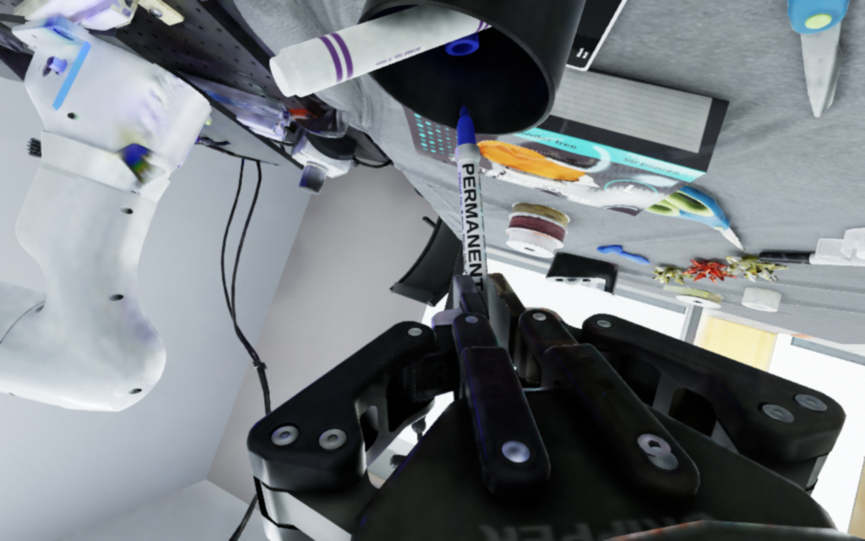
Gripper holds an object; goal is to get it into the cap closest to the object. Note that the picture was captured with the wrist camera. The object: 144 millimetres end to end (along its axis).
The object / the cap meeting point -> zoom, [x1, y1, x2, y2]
[380, 0, 570, 190]
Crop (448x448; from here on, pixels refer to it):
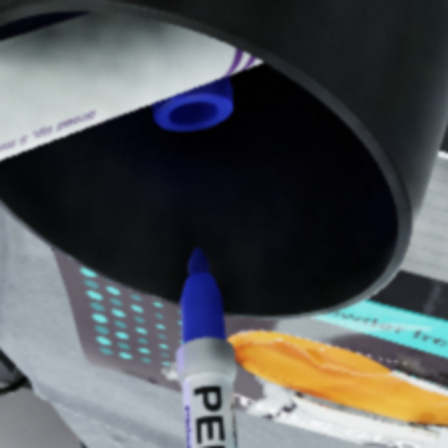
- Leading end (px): (197, 249)
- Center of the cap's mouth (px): (193, 114)
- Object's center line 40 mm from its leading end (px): (210, 432)
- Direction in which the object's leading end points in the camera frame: [-0.05, -0.97, 0.22]
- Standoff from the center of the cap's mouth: 0.0262 m
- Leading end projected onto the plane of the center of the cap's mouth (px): (185, 115)
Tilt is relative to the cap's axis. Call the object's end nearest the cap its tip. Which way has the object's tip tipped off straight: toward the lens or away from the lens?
Away from the lens, by 18°.
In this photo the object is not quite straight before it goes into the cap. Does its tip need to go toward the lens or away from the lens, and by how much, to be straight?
Toward the lens, 18°
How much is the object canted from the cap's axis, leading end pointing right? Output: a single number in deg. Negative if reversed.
+1
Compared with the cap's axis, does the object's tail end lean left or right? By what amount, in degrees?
Left, 1°
